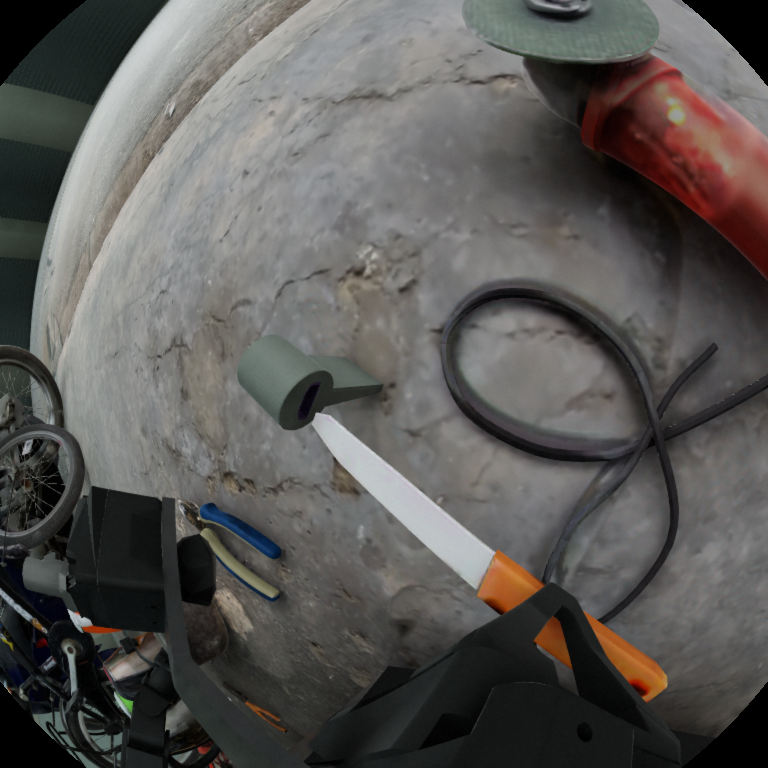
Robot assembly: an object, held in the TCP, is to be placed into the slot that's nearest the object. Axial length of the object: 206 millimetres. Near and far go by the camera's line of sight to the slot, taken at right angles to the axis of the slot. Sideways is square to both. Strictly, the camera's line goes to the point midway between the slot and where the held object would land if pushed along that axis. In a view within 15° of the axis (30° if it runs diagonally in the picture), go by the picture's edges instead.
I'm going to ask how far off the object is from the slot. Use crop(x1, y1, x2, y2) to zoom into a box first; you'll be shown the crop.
crop(260, 360, 400, 500)
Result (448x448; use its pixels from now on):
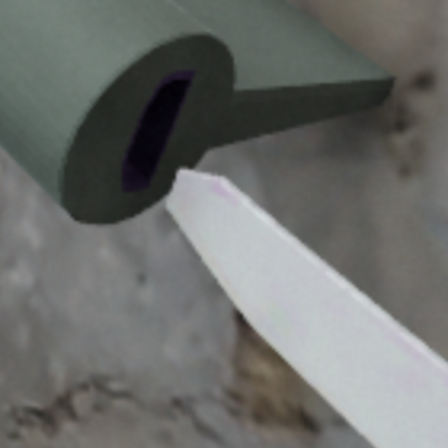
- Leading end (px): [174, 186]
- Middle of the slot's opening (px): [153, 133]
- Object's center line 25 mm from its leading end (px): [282, 290]
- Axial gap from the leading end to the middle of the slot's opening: 9 mm
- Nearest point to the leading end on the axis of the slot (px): [190, 165]
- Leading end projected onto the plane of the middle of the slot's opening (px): [136, 153]
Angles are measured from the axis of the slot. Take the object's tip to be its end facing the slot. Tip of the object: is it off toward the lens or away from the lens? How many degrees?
Away from the lens, 5.6°
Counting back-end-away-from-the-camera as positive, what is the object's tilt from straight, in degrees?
-5.6 degrees
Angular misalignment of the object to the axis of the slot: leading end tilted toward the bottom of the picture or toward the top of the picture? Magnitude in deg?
2.7° up
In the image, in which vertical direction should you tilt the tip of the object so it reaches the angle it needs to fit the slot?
Down
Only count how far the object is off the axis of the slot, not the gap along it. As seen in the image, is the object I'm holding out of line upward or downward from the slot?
downward
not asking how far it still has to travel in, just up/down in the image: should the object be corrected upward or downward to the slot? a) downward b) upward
b
